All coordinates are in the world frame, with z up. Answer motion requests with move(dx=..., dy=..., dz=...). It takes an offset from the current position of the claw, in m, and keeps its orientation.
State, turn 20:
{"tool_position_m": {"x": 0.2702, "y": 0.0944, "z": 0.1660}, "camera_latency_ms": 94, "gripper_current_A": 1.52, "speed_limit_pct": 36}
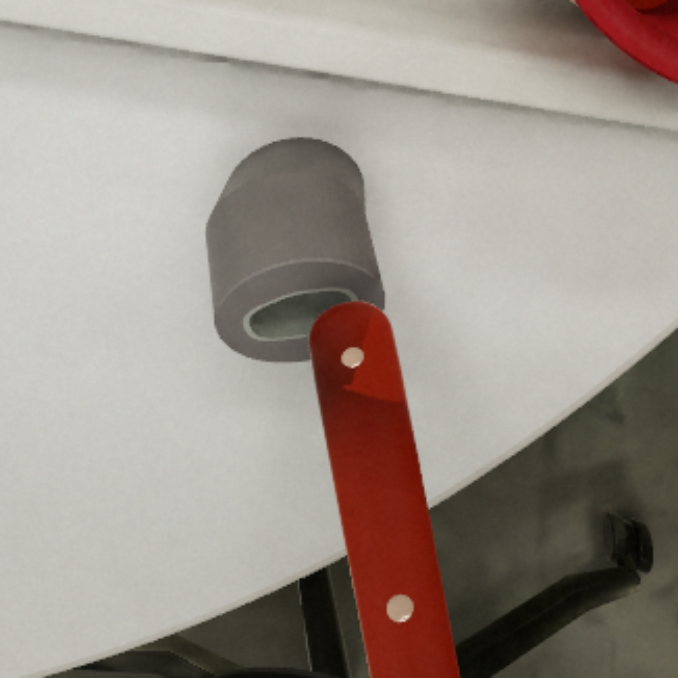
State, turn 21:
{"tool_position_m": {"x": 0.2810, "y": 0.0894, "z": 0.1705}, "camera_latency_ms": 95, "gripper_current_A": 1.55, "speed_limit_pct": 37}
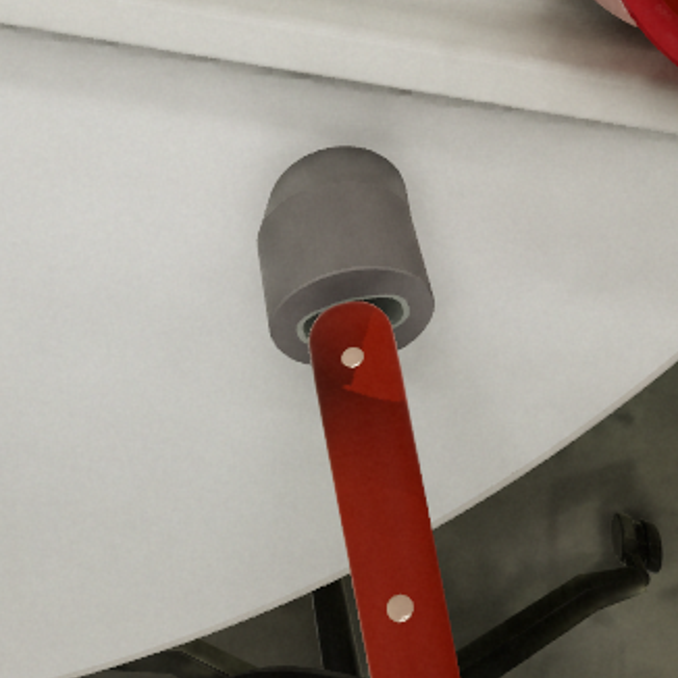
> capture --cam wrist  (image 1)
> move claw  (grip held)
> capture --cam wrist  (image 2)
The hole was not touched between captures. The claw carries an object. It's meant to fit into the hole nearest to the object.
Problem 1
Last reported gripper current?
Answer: 1.55 A
